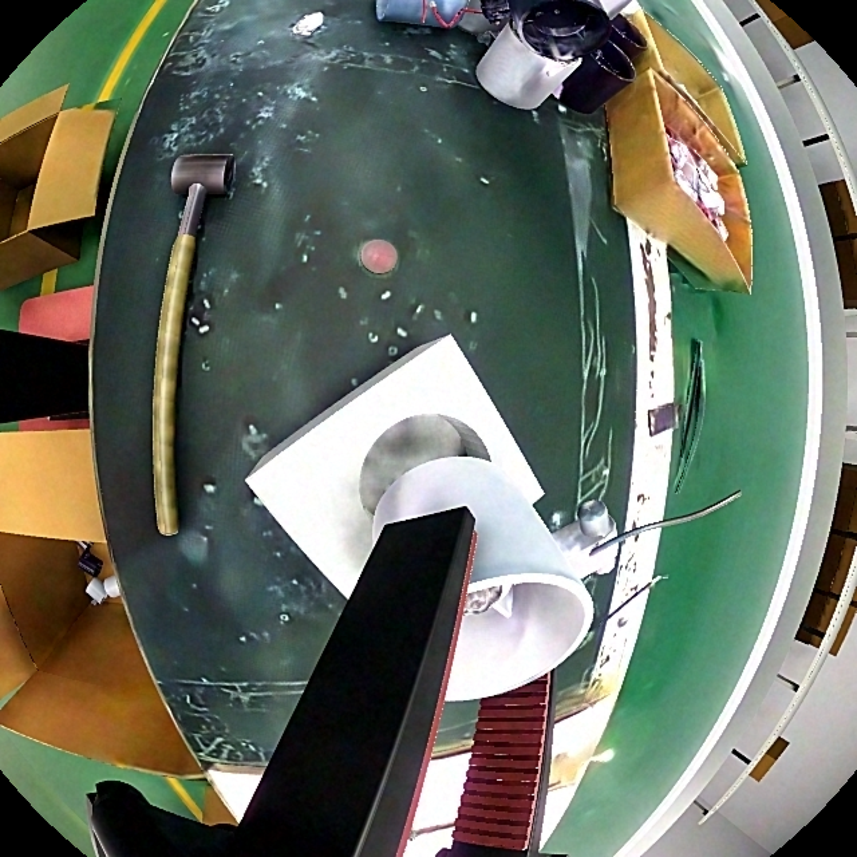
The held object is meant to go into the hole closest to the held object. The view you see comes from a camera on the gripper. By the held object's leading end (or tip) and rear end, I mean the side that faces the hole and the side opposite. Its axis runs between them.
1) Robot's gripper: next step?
Swing the held object's rear end 8° right and 17° up in the image, pivoting on its leading end. Shift the held object 1 mm left and 10 mm up in the image. Then push it straight in.

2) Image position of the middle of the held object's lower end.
(450, 524)

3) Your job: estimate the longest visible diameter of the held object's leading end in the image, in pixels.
154 px

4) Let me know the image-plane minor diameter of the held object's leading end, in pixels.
119 px

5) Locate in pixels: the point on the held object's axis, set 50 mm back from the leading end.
(485, 636)

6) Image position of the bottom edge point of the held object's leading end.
(445, 578)

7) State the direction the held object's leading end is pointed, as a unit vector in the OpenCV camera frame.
[-0.14, -0.39, 0.91]

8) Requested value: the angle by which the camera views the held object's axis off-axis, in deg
40°

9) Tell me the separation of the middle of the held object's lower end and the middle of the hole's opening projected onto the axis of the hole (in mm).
22 mm

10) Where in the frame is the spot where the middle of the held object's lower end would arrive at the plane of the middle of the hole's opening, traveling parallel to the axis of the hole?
(432, 506)
